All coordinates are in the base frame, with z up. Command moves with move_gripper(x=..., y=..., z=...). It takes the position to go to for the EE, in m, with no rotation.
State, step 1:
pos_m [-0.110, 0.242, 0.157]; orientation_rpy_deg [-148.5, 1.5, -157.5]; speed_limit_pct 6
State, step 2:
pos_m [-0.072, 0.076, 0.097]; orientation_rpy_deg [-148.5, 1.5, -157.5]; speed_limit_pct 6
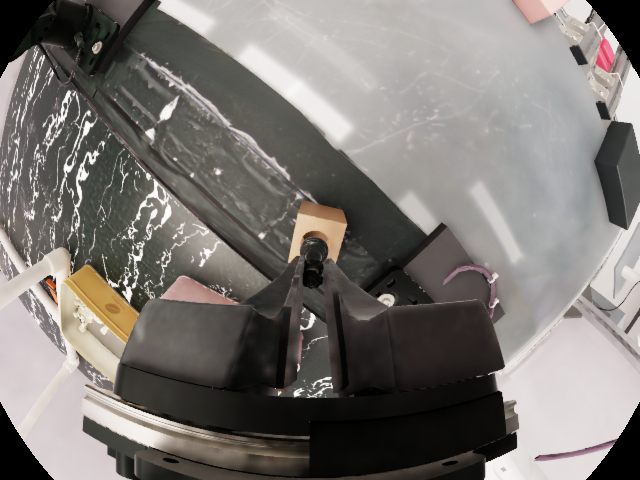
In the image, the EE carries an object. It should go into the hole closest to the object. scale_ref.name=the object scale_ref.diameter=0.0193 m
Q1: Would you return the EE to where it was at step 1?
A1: move_gripper(x=-0.110, y=0.242, z=0.157)
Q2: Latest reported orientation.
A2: [-148.5, 1.5, -157.5]
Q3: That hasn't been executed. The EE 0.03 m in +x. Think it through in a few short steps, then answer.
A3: Now at [-0.072, 0.076, 0.097]
Move by [0.030, 0.000, 0.000]
x: -0.072 + 0.030 = -0.042
y: 0.076 + 0.000 = 0.076
z: 0.097 + 0.000 = 0.097
So: move_gripper(x=-0.042, y=0.076, z=0.097)
